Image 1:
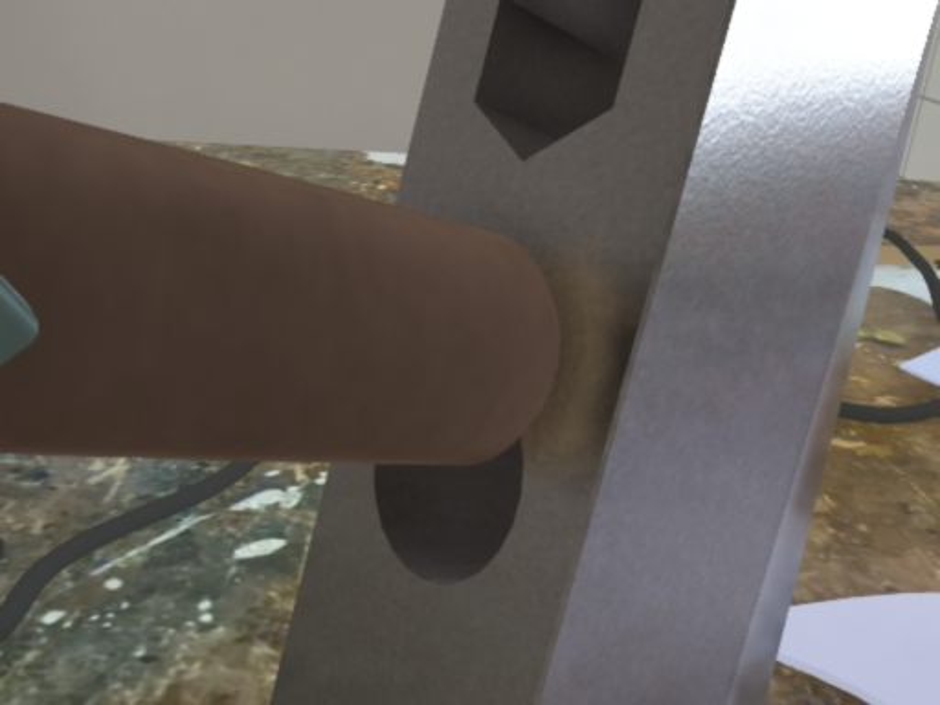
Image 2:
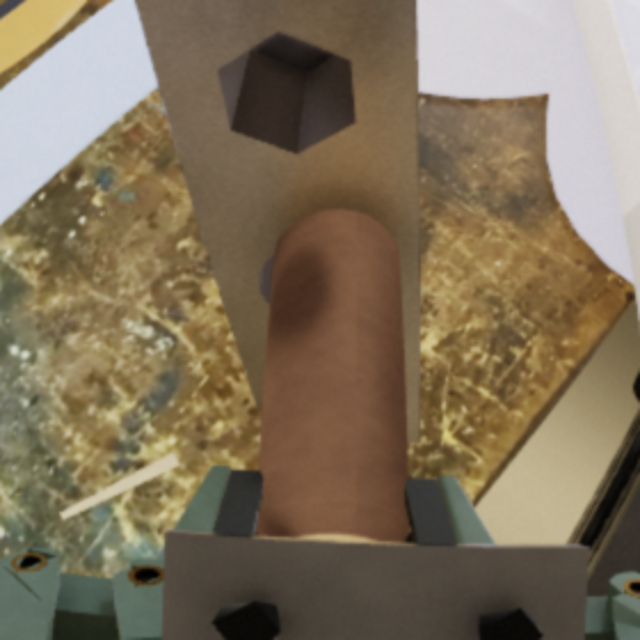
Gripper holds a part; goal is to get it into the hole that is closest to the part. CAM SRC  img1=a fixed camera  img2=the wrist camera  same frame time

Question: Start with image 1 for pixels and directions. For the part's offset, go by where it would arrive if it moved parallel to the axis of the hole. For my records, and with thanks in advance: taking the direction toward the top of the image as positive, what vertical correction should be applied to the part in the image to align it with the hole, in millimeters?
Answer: -19.4 mm
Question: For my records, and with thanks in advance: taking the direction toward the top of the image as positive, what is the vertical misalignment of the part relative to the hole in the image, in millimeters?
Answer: +19.4 mm
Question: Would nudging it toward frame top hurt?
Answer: Yes
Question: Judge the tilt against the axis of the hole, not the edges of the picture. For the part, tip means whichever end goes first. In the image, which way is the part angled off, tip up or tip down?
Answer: Tip up
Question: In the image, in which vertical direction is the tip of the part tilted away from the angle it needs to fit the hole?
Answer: Up
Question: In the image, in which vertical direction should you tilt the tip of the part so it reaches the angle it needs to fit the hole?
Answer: Down
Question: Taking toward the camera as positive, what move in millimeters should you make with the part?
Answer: -12.5 mm
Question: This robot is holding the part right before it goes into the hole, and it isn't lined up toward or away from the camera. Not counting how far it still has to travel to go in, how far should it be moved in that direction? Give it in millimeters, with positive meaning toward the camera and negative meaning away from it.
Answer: -12.5 mm
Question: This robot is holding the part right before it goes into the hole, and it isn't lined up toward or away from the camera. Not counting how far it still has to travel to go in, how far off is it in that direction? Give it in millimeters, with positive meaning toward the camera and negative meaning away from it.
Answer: +12.5 mm
